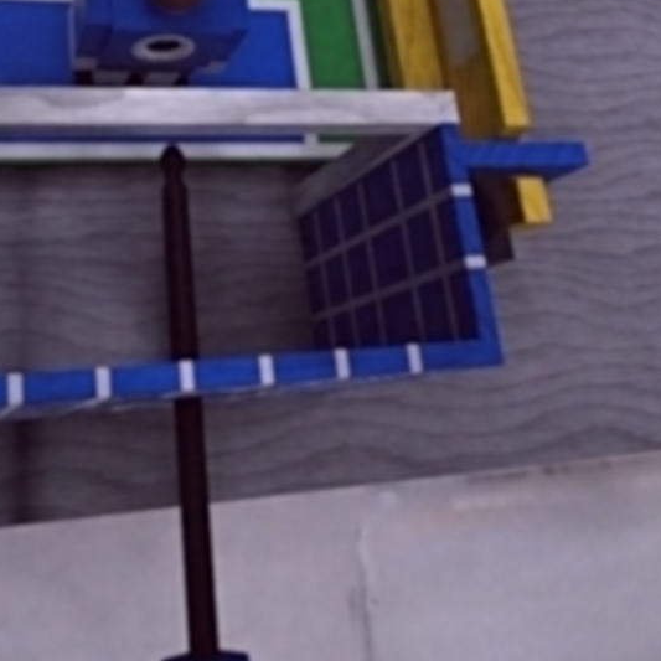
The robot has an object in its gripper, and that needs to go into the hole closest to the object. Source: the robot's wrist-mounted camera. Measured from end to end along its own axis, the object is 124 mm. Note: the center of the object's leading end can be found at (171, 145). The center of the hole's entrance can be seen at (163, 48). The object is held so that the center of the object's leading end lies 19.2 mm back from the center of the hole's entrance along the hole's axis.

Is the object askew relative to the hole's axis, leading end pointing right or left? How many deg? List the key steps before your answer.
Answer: Leading end at (171, 145)
50 mm back along its center line: (189, 427)
If it were straight, that would be at (193, 427)
The difference has a component of 3.8 px left
At about 5.92 px/mm, that's 3.8 / 5.92 = 0.6 mm
Its back end leans asin(0.6 / 50) = 1° that way, so its leading end points right
Answer: 1 degree right
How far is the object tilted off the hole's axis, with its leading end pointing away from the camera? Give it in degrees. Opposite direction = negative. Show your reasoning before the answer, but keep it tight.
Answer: If it were straight, the object would be seen about 73° from end-on
It's seen about 72° from end-on
Its back end leans 73 - 72 = 1° closer to the camera, so its leading end points farther from the camera
Answer: 1
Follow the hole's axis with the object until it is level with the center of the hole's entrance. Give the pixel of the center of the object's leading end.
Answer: (163, 51)
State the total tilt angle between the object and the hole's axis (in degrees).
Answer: 1
